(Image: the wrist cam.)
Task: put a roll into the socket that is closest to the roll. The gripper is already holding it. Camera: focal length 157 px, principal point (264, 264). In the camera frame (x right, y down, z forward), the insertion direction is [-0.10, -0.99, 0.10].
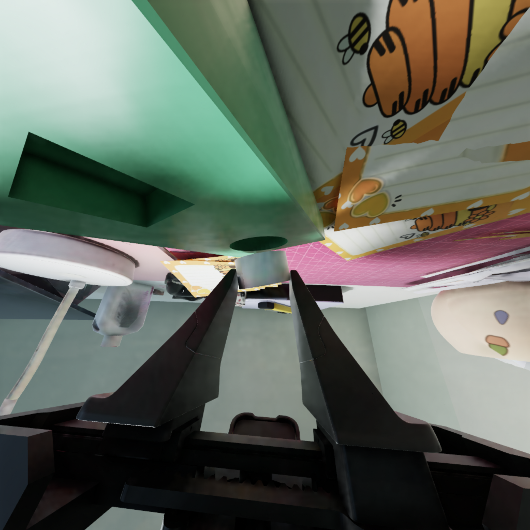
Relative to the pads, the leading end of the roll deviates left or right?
left
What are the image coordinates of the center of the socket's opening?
(258, 244)
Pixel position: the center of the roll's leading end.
(260, 256)
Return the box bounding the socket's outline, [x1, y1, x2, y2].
[229, 236, 287, 251]
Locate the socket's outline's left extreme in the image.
(230, 247)
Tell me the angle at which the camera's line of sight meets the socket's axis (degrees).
77°
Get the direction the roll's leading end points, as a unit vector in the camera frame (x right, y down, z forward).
[-0.18, -0.98, 0.08]
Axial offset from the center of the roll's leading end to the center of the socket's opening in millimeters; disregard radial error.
5.7 mm
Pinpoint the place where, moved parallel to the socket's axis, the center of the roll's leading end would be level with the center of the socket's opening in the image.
(259, 248)
